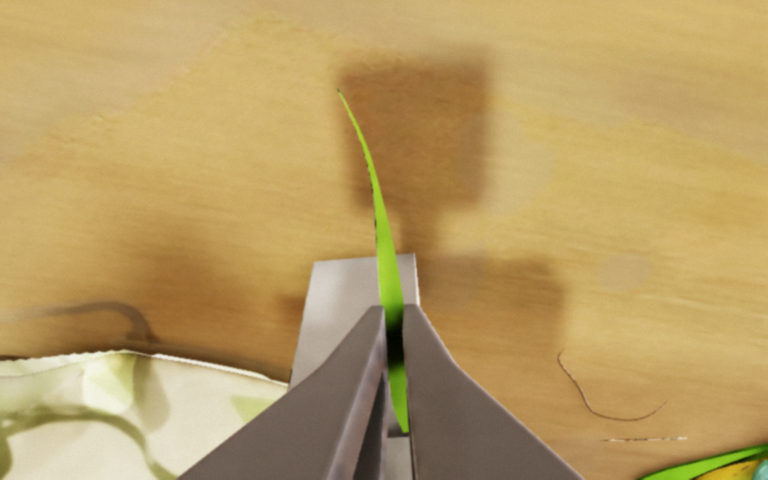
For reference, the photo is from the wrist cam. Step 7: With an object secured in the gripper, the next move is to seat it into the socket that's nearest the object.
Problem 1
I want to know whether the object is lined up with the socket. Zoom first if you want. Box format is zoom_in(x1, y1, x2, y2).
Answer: zoom_in(320, 320, 470, 470)
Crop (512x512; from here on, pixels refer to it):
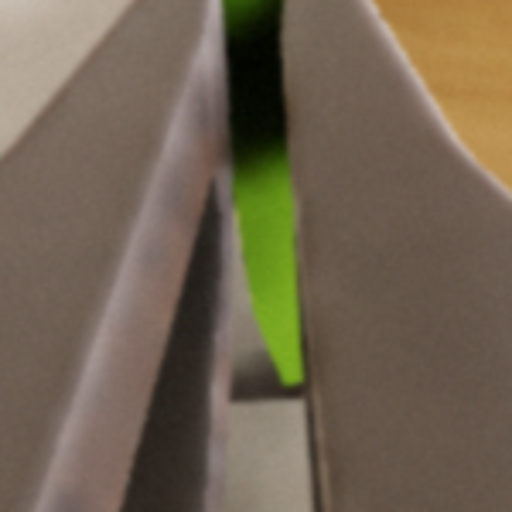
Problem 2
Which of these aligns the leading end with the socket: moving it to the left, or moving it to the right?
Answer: left
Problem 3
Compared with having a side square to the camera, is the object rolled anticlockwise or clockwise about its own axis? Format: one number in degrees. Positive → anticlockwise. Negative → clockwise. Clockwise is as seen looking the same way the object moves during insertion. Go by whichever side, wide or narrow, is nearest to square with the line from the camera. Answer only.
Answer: 5
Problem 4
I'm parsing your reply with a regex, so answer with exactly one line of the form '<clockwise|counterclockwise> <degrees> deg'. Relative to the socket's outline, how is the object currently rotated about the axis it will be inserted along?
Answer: counterclockwise 11 deg
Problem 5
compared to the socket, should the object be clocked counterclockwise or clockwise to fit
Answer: clockwise
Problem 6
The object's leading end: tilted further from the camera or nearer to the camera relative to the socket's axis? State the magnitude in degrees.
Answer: nearer, 11 deg
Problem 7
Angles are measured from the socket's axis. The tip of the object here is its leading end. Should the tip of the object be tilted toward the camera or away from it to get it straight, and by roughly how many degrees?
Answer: Away from the camera, 11°
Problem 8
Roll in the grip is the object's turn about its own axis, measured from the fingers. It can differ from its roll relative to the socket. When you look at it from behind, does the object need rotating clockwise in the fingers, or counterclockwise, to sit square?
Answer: clockwise
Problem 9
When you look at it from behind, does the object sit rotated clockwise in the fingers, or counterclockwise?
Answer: counterclockwise
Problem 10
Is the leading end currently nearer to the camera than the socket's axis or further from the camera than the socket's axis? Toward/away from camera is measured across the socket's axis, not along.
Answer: nearer
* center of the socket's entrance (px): (259,375)
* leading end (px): (296,373)
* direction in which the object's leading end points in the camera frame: [0.12, 0.90, 0.42]
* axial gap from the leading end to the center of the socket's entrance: 2.5 mm
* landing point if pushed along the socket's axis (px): (299,393)
